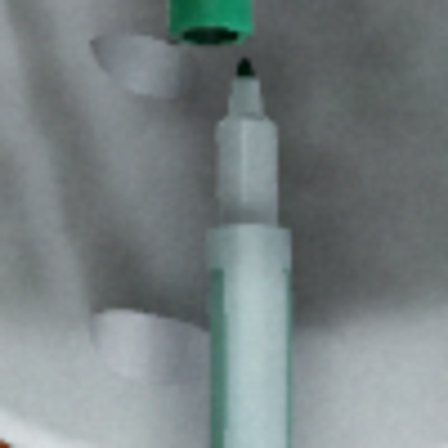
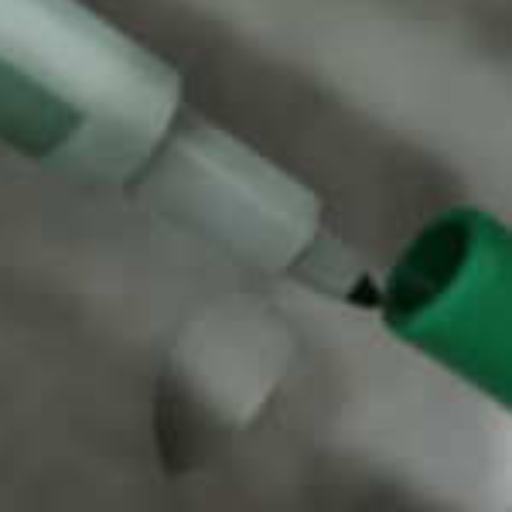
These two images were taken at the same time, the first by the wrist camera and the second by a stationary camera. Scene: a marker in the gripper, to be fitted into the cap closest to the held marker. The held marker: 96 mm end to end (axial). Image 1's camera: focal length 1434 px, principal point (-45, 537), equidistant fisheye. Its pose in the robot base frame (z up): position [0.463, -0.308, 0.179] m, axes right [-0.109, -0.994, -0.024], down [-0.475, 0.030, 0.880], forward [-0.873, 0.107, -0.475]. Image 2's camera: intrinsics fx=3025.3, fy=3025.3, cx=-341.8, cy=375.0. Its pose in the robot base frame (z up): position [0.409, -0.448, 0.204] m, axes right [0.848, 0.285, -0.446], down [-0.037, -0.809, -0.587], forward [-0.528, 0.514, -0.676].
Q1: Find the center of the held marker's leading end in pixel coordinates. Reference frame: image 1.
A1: (244, 57)
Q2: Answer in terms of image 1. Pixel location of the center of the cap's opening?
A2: (210, 35)
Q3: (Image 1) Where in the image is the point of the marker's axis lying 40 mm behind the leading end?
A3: (250, 386)
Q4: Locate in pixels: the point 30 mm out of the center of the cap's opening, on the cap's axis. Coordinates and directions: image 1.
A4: (215, 281)
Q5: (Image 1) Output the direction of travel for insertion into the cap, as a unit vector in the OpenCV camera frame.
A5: [0.00, -1.00, -0.07]
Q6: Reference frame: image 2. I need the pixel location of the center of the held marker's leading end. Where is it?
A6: (379, 304)
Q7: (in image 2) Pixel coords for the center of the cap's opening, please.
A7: (430, 267)
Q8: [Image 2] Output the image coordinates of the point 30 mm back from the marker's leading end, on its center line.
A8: (27, 62)
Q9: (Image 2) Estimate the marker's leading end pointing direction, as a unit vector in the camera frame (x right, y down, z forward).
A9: [0.82, 0.51, 0.27]
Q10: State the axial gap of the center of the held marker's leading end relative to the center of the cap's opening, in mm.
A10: 2.3 mm
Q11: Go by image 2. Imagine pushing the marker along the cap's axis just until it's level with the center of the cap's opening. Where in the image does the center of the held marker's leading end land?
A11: (406, 322)
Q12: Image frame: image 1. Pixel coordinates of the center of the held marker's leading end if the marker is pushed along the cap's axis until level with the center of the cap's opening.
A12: (244, 39)
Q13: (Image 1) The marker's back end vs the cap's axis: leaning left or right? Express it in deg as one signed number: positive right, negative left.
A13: 0
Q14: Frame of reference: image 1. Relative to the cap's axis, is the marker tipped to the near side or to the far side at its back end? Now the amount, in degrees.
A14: 0°
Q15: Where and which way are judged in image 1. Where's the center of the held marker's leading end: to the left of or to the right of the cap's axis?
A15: Right
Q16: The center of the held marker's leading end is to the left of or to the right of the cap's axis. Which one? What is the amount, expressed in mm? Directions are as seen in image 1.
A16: Right, 4.0 mm
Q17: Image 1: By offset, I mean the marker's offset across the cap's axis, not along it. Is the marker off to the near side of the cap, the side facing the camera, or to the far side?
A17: far
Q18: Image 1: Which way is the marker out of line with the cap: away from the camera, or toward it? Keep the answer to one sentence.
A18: It is out of line away from the camera.
